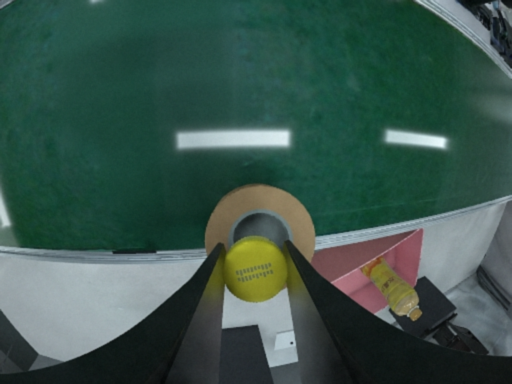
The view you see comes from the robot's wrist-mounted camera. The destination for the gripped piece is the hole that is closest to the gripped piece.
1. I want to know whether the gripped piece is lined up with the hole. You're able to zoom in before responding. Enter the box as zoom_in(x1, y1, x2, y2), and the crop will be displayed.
zoom_in(170, 180, 330, 340)
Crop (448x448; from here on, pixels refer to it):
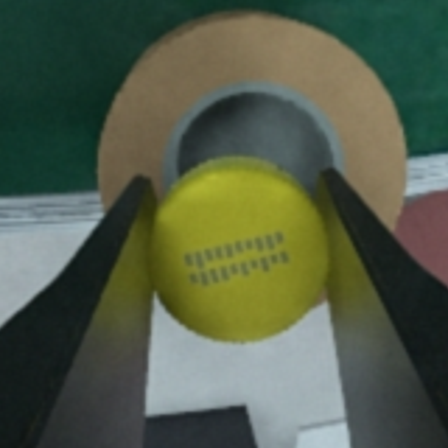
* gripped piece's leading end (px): (237, 236)
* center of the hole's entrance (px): (254, 172)
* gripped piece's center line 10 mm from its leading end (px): (237, 247)
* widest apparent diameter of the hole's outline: 161 px
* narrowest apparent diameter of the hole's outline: 158 px
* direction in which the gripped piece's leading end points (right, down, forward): [-0.01, 0.11, 0.99]
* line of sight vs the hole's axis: 7.1°
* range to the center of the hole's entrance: 13.6 cm
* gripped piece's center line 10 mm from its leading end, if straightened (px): (238, 247)
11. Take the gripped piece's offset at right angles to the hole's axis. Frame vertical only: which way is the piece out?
Toward the bottom
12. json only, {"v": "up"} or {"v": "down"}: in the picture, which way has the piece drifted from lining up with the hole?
{"v": "down"}
